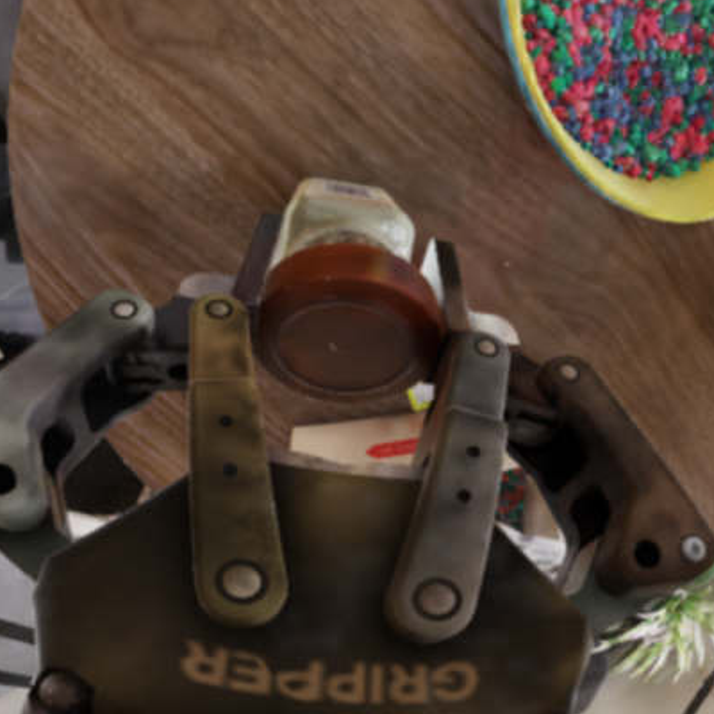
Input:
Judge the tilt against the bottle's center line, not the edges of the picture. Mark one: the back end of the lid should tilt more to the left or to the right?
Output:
right
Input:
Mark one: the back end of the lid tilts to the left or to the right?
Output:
left
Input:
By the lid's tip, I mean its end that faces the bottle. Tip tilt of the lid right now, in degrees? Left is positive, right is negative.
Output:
-6.7°
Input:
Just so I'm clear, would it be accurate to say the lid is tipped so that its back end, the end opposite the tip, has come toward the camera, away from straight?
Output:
No
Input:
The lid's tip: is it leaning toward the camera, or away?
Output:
toward
